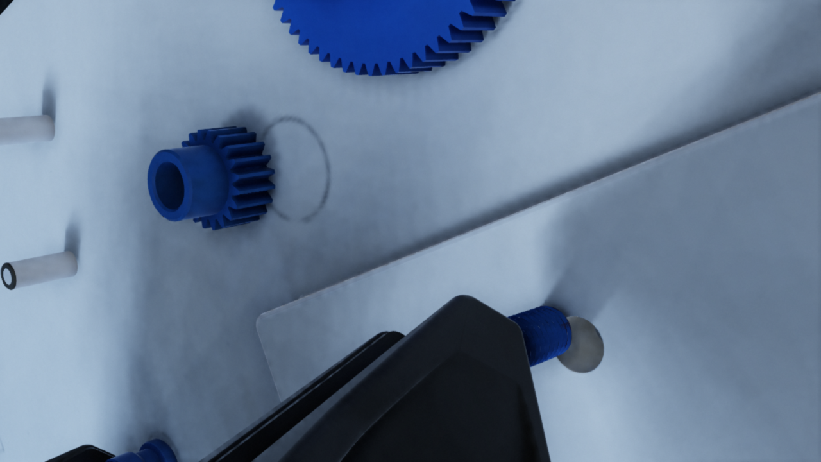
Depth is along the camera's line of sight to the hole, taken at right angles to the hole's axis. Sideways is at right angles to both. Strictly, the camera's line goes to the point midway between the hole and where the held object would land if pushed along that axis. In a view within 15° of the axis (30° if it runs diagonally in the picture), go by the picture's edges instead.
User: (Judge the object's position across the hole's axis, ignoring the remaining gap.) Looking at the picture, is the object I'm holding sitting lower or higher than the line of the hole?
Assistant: higher
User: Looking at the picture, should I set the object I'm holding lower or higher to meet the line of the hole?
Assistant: lower
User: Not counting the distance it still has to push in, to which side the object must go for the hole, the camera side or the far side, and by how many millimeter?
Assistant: To the camera side, 2 mm.
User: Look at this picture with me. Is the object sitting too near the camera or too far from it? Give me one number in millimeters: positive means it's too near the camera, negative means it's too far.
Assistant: -2 mm
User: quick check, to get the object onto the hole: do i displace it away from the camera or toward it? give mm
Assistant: toward the camera, 2 mm
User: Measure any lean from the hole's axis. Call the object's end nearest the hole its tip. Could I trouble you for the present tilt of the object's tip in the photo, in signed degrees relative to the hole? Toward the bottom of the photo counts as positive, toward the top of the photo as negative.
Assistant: +3°
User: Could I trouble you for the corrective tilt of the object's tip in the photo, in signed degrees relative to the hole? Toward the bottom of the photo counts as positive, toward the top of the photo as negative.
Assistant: -3°
